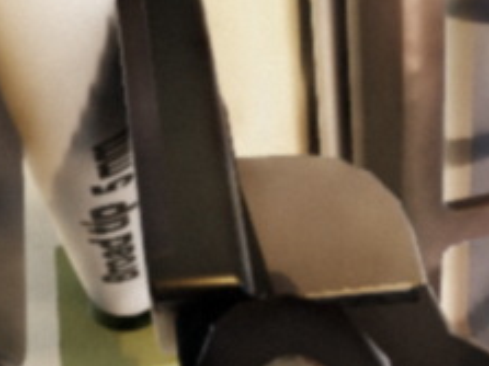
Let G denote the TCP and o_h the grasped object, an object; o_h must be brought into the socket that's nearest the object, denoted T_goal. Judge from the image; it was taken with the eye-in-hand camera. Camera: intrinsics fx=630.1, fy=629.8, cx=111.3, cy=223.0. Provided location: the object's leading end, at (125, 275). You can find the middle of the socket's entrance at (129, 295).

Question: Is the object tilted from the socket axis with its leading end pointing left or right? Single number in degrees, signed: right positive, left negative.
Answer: 0
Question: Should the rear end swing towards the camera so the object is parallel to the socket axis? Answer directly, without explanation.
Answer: no
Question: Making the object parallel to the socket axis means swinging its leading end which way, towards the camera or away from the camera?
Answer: towards
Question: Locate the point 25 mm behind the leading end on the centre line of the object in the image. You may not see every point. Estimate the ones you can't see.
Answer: (114, 232)
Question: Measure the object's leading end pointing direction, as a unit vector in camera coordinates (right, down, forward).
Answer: [0.10, 0.39, 0.92]
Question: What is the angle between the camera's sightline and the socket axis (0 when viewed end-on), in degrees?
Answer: 40
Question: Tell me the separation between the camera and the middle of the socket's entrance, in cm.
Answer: 14.1 cm
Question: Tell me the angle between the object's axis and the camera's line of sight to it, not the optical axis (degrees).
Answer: 19
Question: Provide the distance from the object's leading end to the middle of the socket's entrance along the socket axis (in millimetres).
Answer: 6
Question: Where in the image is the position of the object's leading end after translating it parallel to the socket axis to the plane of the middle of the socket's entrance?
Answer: (130, 293)
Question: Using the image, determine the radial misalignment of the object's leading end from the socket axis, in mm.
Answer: 1
